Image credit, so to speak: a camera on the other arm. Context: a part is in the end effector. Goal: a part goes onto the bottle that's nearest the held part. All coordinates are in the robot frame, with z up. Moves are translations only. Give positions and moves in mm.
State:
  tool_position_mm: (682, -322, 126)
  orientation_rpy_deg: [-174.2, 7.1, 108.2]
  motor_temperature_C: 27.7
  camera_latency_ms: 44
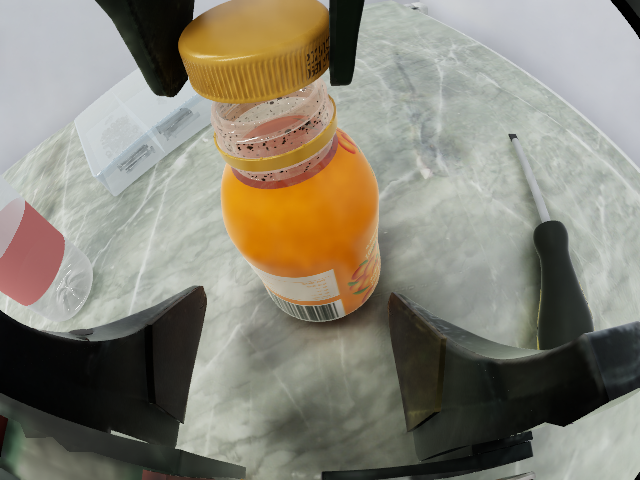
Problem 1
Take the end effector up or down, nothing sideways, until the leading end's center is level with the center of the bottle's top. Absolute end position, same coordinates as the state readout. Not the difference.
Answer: (682, -322, 115)

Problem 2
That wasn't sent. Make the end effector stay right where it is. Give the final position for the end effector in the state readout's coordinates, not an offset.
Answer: (682, -322, 126)
